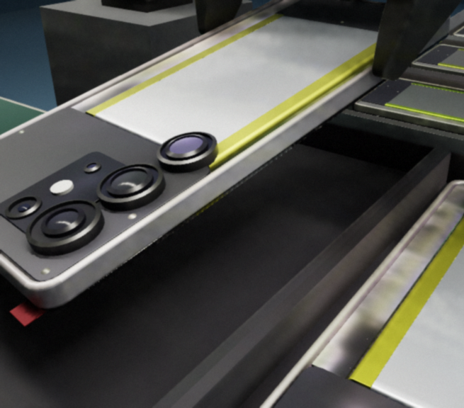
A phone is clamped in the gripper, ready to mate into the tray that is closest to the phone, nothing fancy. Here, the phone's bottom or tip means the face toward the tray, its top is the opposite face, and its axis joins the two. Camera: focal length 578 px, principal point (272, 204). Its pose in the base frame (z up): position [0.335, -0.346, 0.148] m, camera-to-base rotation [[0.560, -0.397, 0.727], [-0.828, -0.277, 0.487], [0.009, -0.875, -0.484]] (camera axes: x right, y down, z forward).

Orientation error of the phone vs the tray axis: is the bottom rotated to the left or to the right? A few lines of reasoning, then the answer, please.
Bottom at (210, 111)
10 mm back along its center line: (204, 83)
If it were straight, that would be at (209, 81)
The difference has a component of 5.5 px to the left
At about 3.22 px/mm, that's 5.5 / 3.22 = 1.7 mm
Its top leans asin(1.7 / 10) = 10° that way, so its bottom points to the right
So: right
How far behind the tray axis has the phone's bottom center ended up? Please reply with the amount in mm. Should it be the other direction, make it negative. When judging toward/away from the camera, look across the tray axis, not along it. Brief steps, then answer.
Bottom at (210, 111), tray at (199, 204)
Gap along the axis ≈ 26.2 mm
Pushed straight in, it lands at (214, 184)
Its miss has a component of 19.1 px away from the viewer
Scale that way ≈ 1.4 px/mm
Offset = 19.1 / 1.4 = 13.6 mm
So: 13.6
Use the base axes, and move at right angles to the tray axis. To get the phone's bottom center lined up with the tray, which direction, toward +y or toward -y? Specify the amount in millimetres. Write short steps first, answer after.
Move to the right ≈ -5.2 mm, along [0.66, -0.75, 0.00]
Move away from the viewer ≈ -13.6 mm, along [0.75, 0.66, 0.00]
y: -5.2 × -0.75 + -13.6 × 0.66 = -5.1 mm
So: -y, 5.1 mm
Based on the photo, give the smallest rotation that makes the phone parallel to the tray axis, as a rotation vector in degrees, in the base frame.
[3, 12, 0]
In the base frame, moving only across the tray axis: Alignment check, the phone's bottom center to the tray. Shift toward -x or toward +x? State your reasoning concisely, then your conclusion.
Move to the right ≈ -5.2 mm, along [0.66, -0.75, 0.00]
Move away from the viewer ≈ -13.6 mm, along [0.75, 0.66, 0.00]
x: -5.2 × 0.66 + -13.6 × 0.75 = -13.6 mm
So: -x
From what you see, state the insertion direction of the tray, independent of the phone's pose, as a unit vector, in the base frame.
[0.00, 0.00, -1.00]
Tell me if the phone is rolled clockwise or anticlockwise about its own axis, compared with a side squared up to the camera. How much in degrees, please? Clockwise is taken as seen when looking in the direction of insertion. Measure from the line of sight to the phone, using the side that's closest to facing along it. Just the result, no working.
anticlockwise, 36°
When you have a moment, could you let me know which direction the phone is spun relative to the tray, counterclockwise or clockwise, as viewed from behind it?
Clockwise
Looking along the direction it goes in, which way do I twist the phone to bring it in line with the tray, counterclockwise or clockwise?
Twist it 10° counterclockwise.
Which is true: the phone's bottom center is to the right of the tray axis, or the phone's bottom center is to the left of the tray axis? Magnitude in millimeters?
right, 5.2 mm
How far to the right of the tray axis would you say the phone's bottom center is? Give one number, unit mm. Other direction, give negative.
5.2
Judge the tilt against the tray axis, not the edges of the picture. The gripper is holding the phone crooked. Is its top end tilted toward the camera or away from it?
toward
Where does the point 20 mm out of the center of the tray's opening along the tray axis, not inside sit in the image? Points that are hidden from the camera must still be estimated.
(196, 146)
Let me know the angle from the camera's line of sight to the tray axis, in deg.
61°
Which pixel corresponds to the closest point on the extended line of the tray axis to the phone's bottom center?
(194, 127)
